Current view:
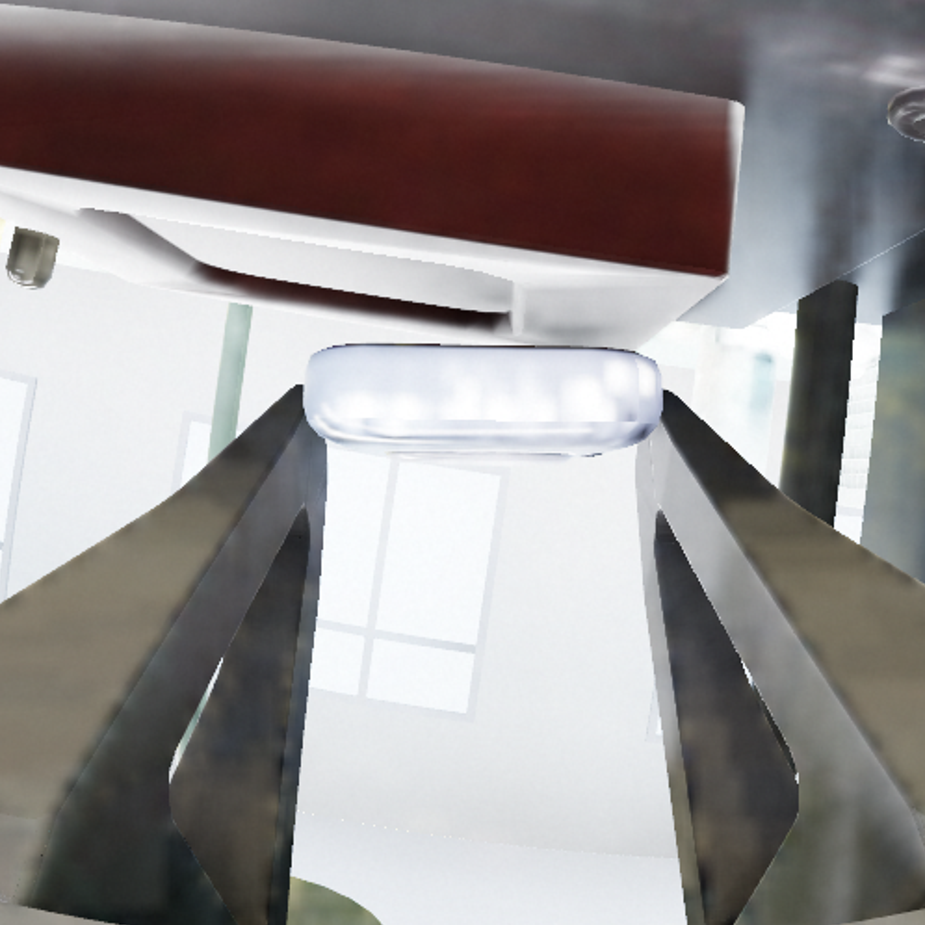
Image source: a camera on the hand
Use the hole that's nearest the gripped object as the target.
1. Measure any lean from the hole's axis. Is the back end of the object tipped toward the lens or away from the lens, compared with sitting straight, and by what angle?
Toward the lens, 3°

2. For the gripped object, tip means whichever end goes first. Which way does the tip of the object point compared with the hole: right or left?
Left

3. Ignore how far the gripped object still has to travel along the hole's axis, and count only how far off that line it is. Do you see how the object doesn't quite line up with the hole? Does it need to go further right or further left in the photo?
It needs to go further left.

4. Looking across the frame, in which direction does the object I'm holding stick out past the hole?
To the right.

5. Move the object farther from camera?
No

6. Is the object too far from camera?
Yes
